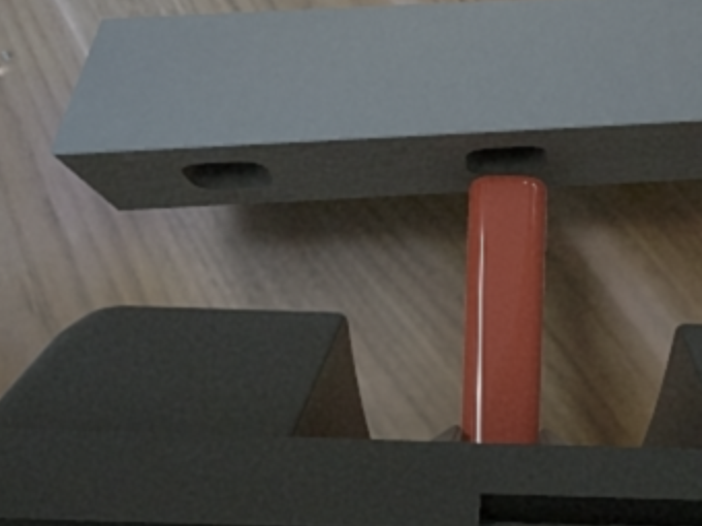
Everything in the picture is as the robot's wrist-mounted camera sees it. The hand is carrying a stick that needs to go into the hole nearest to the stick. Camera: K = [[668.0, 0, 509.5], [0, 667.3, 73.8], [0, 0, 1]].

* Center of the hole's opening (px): (506, 161)
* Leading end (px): (508, 181)
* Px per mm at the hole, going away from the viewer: 1.8
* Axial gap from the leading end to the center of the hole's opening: 3.8 mm
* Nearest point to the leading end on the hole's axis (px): (507, 174)
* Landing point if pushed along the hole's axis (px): (507, 168)
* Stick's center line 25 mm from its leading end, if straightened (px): (514, 274)

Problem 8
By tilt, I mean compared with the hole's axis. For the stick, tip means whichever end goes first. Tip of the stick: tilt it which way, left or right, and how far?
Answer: 5° to the left

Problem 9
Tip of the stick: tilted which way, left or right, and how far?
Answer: 5° to the right

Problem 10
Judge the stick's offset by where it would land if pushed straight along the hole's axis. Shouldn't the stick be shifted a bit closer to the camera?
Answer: Yes

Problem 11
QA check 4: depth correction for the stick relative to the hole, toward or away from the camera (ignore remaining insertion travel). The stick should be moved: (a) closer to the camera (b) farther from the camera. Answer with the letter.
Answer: a

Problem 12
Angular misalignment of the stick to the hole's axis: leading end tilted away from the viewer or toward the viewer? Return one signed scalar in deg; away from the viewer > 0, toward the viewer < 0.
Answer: 0
